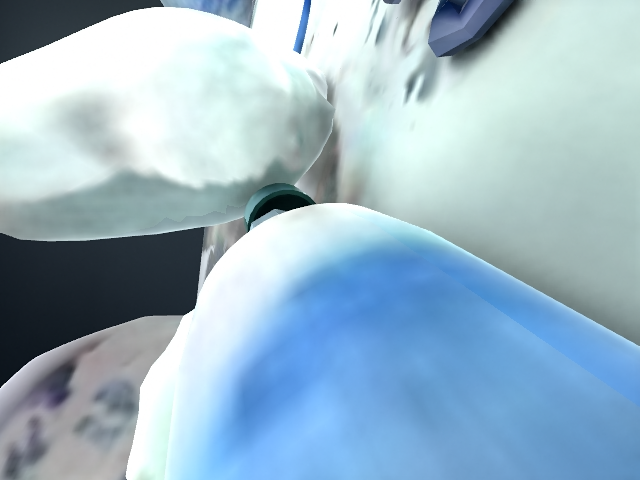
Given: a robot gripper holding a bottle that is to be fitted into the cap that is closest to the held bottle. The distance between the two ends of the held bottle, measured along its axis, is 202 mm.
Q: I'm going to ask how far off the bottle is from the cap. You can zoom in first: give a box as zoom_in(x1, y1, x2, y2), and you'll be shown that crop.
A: zoom_in(90, 140, 430, 480)
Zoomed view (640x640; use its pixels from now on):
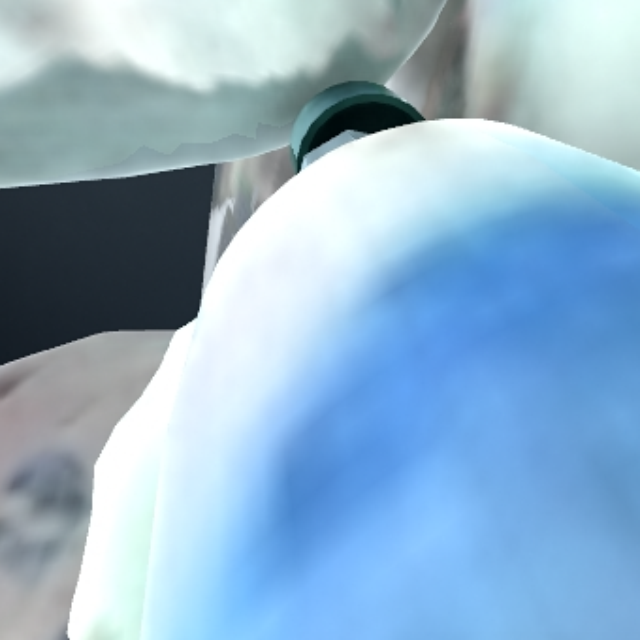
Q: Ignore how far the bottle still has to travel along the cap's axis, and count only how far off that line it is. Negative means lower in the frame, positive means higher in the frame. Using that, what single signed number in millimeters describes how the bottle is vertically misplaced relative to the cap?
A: -4.2 mm
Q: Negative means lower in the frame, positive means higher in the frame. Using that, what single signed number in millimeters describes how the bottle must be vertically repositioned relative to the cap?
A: +4.2 mm
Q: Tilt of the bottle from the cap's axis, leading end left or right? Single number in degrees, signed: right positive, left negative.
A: 1
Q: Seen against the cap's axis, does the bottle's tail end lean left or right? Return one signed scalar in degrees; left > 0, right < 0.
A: 1
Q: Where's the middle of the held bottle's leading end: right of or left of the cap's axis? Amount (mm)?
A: left, 4.4 mm
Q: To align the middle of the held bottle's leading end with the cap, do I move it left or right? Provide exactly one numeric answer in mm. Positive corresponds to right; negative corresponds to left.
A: 4.4
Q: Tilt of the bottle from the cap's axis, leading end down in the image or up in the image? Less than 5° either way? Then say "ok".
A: ok
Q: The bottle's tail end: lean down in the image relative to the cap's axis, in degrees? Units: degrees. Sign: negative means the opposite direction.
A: 1
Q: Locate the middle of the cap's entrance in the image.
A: (369, 163)
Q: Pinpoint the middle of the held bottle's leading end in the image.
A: (355, 187)
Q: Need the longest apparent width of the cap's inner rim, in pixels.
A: 127 px
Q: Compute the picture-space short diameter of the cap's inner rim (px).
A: 114 px
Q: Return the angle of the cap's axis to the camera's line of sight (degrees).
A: 26°
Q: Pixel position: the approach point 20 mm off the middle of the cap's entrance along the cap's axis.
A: (395, 198)
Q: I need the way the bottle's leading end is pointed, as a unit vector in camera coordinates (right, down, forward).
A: [-0.35, -0.40, 0.85]
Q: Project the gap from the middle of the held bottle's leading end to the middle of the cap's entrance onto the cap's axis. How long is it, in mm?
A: 3.0 mm
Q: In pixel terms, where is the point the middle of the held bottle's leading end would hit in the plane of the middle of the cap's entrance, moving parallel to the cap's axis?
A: (352, 182)
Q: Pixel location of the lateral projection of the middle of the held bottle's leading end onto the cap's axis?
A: (373, 168)
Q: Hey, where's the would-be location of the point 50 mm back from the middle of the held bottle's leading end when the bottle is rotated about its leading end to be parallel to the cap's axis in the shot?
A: (433, 316)
